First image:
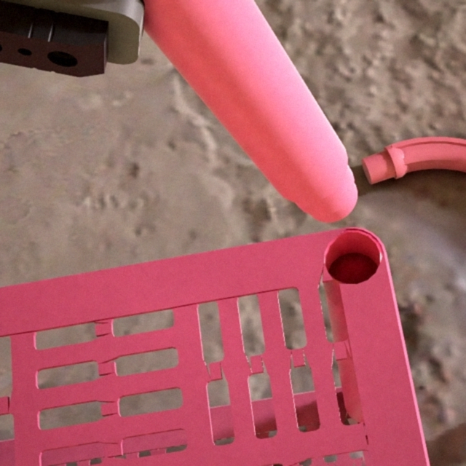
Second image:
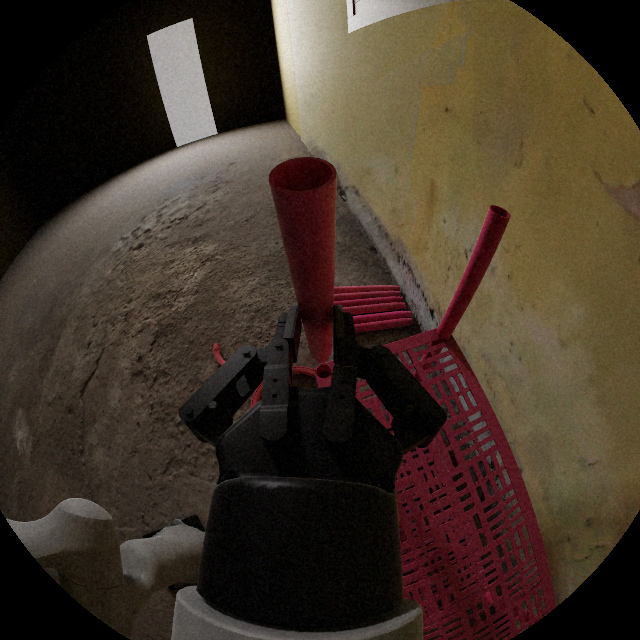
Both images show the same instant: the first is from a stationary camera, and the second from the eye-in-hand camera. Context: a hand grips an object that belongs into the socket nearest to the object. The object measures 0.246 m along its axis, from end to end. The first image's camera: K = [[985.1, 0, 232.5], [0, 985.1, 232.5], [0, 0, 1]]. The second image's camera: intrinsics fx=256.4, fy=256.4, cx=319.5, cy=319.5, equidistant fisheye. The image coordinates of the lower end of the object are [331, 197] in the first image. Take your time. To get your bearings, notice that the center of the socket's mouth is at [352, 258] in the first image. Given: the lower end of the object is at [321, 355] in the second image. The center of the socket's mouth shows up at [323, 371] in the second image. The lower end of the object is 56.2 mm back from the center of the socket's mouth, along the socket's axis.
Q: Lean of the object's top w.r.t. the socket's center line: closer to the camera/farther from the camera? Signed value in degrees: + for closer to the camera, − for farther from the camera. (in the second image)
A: 13
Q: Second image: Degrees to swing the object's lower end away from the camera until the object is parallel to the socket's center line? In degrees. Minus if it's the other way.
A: -13
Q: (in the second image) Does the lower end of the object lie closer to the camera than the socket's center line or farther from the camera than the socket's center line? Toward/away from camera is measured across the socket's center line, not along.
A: Closer
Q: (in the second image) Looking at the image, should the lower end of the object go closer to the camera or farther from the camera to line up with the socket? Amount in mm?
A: 5 mm farther
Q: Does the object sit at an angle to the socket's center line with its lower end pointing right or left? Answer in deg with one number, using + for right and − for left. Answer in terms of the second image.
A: -1
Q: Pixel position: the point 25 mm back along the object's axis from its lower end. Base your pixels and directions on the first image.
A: [308, 166]
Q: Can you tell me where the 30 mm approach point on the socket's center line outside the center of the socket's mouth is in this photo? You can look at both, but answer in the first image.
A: [349, 227]
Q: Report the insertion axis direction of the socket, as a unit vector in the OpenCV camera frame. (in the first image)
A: [0.14, 0.38, 0.91]
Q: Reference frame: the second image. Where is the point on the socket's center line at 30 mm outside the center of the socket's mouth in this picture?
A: [322, 361]
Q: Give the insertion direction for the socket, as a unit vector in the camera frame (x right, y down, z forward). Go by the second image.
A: [0.07, 0.59, 0.81]
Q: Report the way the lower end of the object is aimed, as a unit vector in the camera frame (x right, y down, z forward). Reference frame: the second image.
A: [0.03, 0.39, 0.92]
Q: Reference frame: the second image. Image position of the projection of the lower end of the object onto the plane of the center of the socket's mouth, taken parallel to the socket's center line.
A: [324, 374]
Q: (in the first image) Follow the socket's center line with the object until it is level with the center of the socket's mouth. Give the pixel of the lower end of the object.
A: [338, 258]
